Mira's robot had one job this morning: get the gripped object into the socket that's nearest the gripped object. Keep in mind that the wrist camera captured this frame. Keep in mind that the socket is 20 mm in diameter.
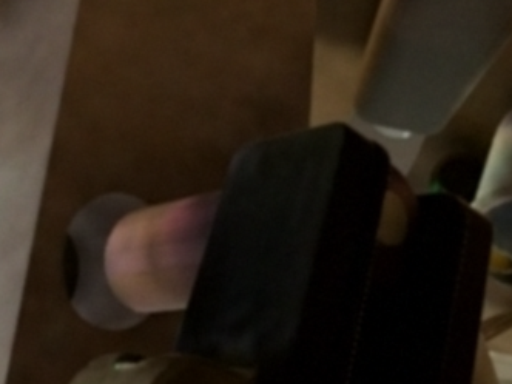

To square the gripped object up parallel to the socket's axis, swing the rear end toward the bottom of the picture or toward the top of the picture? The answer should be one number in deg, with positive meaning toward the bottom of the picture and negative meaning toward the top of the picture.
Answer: 1
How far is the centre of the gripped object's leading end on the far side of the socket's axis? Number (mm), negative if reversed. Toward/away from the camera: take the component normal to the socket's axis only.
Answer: -2.2
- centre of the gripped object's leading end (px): (144, 259)
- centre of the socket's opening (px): (117, 259)
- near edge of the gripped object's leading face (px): (102, 265)
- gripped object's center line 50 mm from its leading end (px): (385, 217)
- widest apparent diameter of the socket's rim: 137 px
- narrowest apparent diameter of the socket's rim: 109 px
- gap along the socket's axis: 11.1 mm
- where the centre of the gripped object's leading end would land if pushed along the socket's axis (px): (105, 264)
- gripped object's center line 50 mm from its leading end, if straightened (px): (386, 227)
